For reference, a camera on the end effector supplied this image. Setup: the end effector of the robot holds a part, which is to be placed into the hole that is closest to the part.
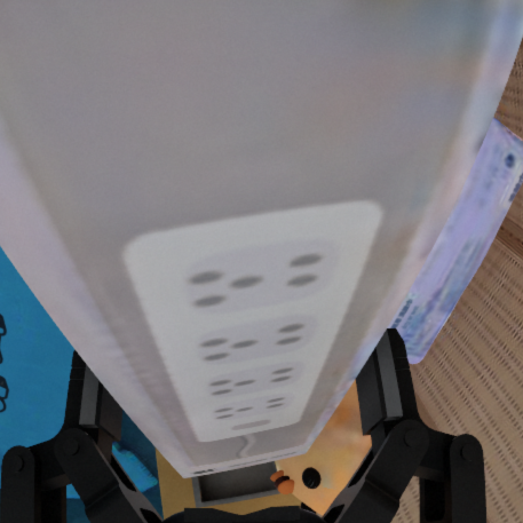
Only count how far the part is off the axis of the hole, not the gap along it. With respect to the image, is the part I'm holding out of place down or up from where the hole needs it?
up
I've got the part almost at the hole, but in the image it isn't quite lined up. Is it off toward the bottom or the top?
top
